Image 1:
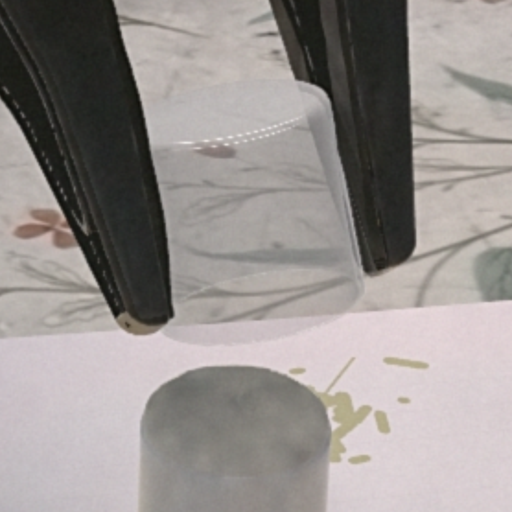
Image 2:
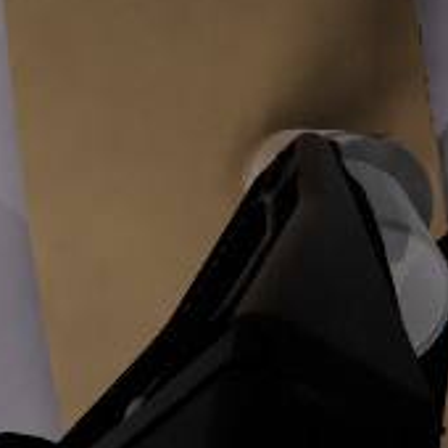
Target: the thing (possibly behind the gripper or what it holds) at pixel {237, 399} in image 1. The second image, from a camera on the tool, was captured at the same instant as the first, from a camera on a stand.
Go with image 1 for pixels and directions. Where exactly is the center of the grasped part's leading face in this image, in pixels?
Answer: [261, 307]
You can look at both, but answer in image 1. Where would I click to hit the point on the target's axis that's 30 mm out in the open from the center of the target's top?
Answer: [247, 186]
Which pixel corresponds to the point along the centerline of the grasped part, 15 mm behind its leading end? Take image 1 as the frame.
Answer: [240, 191]
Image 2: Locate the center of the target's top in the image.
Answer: [376, 205]
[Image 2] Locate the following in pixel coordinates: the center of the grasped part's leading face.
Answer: [337, 234]
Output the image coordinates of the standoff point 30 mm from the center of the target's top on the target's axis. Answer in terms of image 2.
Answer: [426, 220]
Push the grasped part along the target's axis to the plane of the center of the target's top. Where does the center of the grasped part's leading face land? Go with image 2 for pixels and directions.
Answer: [328, 229]
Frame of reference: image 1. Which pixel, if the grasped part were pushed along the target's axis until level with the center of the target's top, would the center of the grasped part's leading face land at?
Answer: [258, 360]
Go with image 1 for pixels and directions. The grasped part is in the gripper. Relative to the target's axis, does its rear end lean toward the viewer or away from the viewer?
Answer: away
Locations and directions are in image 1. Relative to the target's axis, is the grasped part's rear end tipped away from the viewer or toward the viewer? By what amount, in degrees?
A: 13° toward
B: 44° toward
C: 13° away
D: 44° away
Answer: C
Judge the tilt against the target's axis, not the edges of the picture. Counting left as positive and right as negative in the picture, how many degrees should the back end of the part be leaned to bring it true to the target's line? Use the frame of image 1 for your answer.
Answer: -13°
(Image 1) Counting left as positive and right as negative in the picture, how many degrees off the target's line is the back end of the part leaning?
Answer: 13°
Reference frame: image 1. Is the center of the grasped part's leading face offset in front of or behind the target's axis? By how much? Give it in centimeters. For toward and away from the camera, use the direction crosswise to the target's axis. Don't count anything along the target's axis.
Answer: behind, 0.91 cm
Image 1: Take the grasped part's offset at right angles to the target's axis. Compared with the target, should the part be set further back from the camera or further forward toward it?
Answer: Further forward
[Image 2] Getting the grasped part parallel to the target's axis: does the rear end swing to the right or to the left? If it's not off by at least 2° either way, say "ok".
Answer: ok
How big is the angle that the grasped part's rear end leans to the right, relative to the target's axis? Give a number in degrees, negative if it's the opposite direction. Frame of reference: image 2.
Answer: -1
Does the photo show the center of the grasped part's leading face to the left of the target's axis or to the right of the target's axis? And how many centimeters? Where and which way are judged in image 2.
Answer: left, 0.85 cm
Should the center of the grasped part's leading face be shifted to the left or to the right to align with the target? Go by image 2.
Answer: right
